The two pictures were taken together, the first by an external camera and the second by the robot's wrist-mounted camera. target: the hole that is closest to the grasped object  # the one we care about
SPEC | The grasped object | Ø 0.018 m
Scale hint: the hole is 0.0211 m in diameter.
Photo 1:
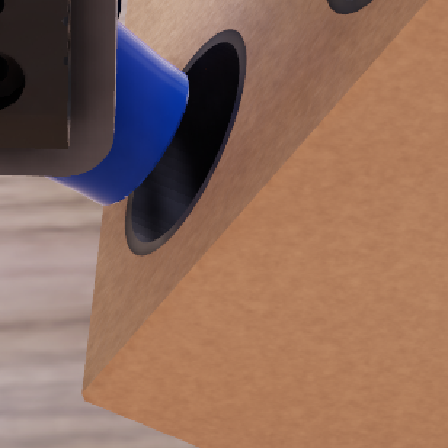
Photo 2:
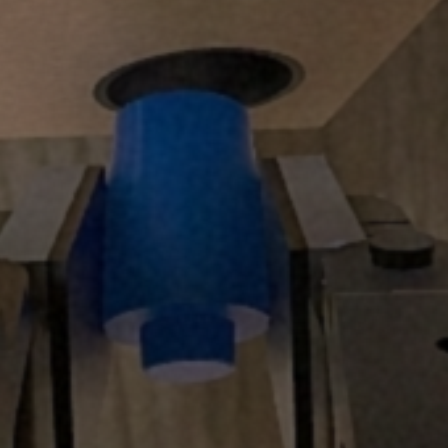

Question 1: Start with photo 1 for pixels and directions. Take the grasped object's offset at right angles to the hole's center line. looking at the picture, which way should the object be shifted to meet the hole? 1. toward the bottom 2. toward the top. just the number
2

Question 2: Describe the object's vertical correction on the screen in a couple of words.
Move it up

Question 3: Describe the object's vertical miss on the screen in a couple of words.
Too far down

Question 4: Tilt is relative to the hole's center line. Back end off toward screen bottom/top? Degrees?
Toward screen top, 8°

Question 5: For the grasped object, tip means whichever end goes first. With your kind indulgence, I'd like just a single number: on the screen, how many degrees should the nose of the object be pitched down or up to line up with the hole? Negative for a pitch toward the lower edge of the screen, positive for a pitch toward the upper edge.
+8°

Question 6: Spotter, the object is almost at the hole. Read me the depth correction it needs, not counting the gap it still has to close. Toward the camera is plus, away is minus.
+3.5 mm

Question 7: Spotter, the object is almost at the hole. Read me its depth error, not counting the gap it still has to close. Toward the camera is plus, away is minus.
-3.5 mm

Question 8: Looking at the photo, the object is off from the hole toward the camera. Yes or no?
No
